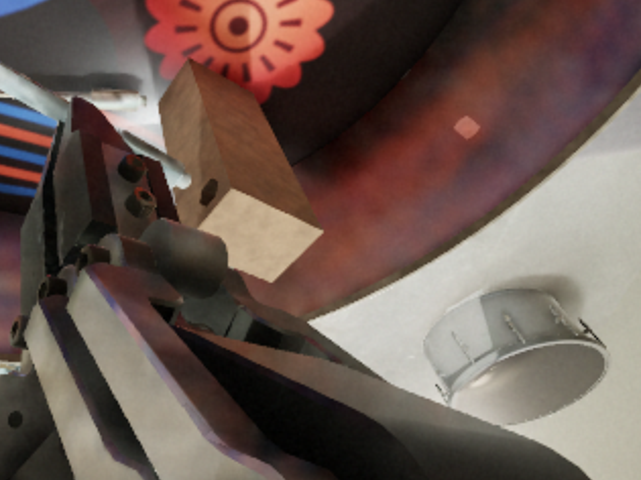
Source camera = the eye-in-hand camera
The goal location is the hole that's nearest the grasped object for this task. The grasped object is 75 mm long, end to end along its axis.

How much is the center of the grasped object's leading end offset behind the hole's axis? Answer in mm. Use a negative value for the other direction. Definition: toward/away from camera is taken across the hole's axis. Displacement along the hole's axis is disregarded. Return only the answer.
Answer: -6.2

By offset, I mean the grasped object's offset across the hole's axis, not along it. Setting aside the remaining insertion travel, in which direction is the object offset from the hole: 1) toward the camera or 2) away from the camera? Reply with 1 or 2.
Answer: 1

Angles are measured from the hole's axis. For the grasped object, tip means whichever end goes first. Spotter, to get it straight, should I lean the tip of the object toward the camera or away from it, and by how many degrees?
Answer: Away from the camera, 7.9°

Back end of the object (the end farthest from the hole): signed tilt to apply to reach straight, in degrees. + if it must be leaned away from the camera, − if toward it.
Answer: -7.9°

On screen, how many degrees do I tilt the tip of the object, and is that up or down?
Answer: 4.5°, up

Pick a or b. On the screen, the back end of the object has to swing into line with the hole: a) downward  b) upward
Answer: a
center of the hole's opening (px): [208, 192]
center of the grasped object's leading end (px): [188, 182]
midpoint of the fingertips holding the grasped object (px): [76, 105]
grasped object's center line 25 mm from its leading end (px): [110, 139]
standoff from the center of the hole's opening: 10.2 mm
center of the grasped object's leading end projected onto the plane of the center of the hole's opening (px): [218, 196]
